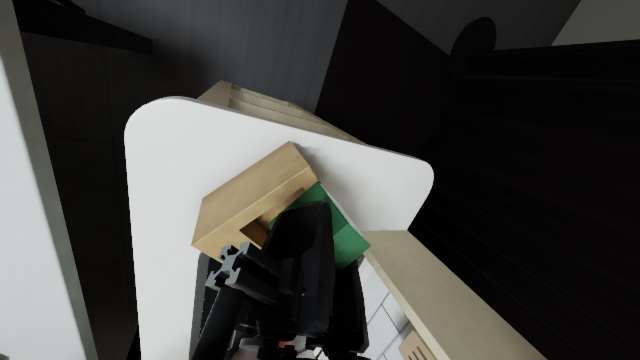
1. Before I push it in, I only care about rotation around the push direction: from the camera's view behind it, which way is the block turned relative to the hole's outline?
Counterclockwise
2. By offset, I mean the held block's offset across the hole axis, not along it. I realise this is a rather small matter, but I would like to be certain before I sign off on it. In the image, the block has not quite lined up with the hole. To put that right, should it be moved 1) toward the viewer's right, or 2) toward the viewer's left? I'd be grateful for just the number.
2
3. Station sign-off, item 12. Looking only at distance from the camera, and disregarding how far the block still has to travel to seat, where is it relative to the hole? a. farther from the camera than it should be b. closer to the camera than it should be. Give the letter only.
b
